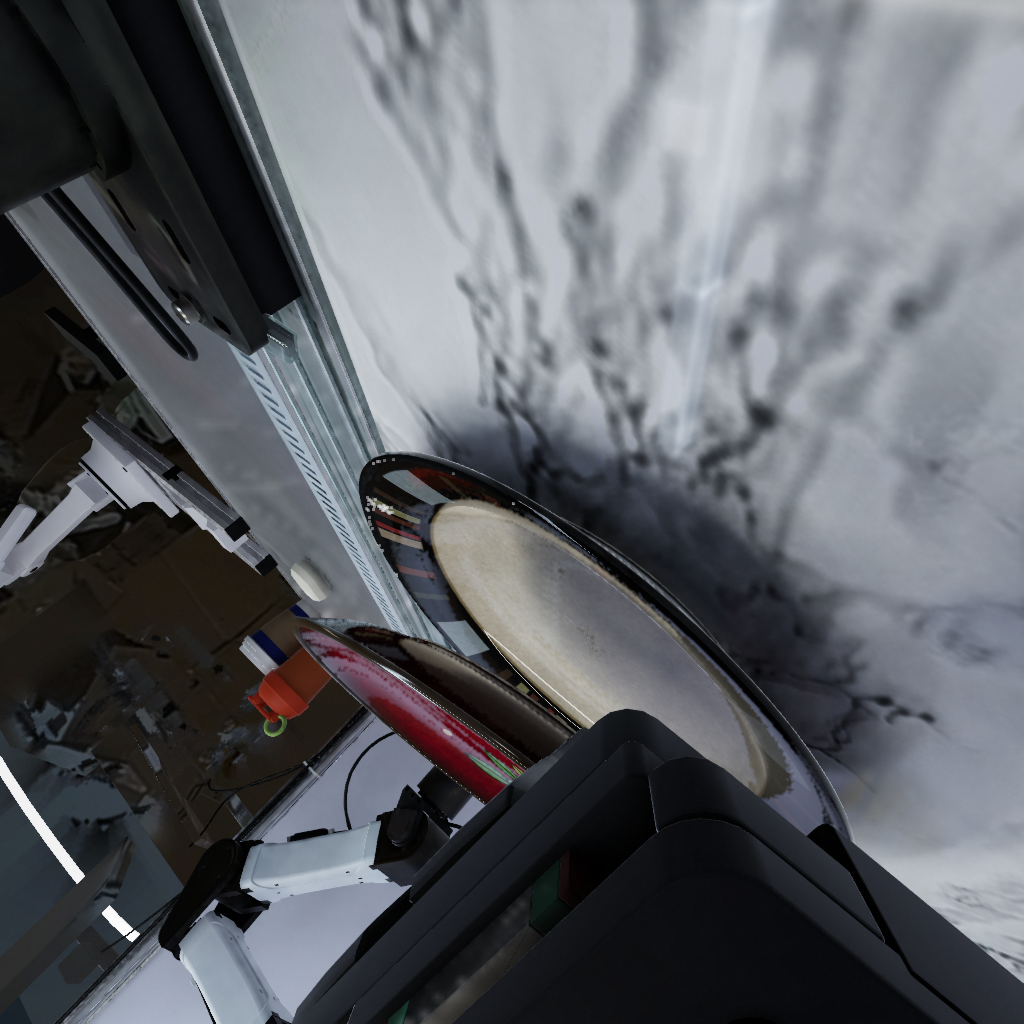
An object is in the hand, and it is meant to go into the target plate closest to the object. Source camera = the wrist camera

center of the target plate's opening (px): (557, 679)
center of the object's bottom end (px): (521, 730)
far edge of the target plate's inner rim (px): (525, 719)
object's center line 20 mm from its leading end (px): (486, 783)
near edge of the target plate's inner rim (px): (629, 591)

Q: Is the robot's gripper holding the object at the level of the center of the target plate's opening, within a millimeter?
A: no
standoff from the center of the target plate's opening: 30 mm
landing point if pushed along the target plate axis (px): (575, 665)

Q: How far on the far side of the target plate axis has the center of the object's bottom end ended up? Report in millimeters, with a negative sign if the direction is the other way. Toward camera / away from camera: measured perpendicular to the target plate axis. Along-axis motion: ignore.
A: -30

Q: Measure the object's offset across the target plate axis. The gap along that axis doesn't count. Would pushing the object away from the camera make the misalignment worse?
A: No

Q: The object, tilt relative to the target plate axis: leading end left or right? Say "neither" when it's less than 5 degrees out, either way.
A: left

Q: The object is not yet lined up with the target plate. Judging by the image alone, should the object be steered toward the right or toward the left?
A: Toward the left
